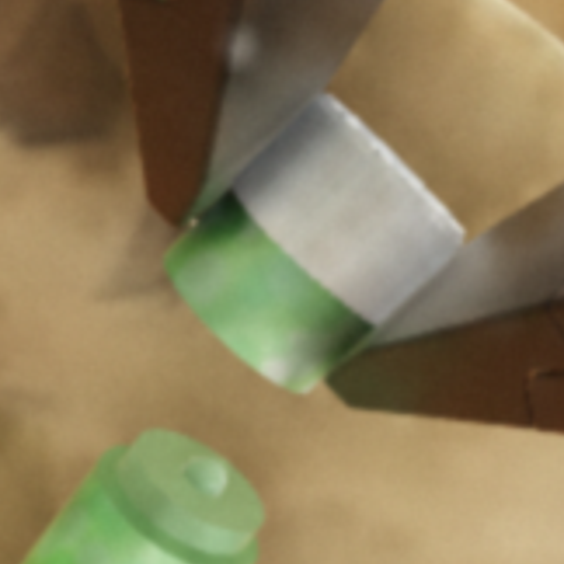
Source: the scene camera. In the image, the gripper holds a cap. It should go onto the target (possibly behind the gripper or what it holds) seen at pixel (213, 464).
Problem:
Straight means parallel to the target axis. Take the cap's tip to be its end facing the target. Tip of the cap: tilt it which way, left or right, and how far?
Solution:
7° to the right
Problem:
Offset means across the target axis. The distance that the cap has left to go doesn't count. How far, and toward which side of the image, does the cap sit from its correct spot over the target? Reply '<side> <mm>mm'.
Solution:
left 6.6mm
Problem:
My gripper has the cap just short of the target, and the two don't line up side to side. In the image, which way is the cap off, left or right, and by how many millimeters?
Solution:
Left, 6.6 mm
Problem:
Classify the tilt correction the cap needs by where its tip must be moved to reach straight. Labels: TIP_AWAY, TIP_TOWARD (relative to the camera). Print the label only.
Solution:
TIP_AWAY
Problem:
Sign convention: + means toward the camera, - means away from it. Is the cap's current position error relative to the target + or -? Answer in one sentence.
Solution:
The error is +.
